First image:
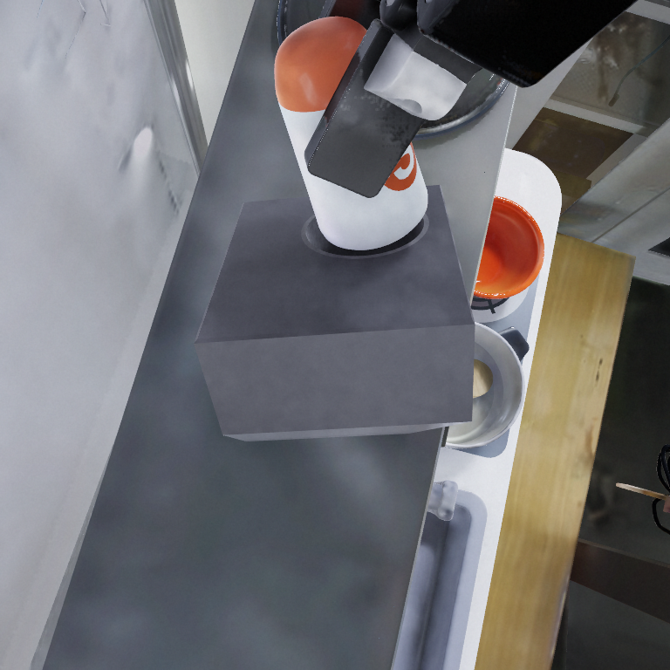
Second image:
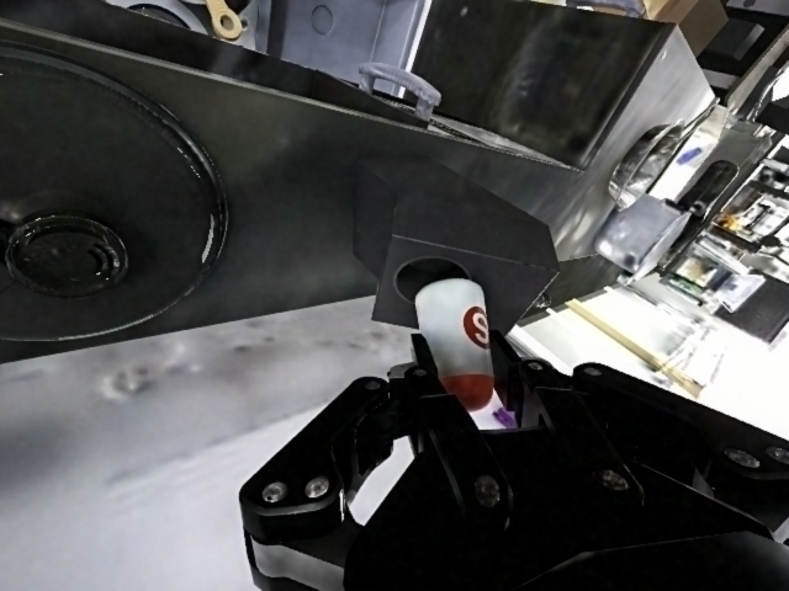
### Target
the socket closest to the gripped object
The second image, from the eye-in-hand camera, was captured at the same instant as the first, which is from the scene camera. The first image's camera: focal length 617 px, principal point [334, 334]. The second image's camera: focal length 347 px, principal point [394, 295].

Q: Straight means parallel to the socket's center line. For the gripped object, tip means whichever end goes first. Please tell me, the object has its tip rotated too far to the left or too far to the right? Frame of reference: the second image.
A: Too far to the left.

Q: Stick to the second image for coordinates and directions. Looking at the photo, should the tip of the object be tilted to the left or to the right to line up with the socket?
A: To the right.

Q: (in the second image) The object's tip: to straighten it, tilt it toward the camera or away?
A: Away, by 13°.

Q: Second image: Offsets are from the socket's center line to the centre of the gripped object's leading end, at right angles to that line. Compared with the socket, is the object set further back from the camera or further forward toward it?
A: Further forward

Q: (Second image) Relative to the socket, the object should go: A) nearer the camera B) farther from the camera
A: B

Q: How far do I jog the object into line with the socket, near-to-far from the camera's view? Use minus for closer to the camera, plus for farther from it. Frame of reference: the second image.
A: +2 mm

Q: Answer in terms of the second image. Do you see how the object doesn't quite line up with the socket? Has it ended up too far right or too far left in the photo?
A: It's ended up too far right.
